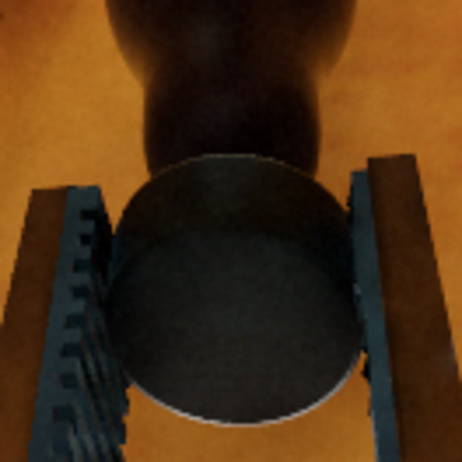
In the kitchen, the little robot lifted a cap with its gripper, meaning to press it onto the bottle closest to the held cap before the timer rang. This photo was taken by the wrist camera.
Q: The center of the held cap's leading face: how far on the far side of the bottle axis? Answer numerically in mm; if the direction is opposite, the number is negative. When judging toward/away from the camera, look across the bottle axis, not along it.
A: -4.5

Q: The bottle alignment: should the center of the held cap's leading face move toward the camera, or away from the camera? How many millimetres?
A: away, 4.5 mm

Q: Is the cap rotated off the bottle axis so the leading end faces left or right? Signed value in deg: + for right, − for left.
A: +2
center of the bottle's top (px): [232, 176]
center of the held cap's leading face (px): [235, 250]
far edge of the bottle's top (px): [232, 233]
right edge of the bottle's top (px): [306, 176]
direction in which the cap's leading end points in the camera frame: [0.10, -0.44, 0.89]
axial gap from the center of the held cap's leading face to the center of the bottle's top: 21.0 mm
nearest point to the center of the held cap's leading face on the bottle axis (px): [233, 277]
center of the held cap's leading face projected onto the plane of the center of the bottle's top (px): [233, 150]
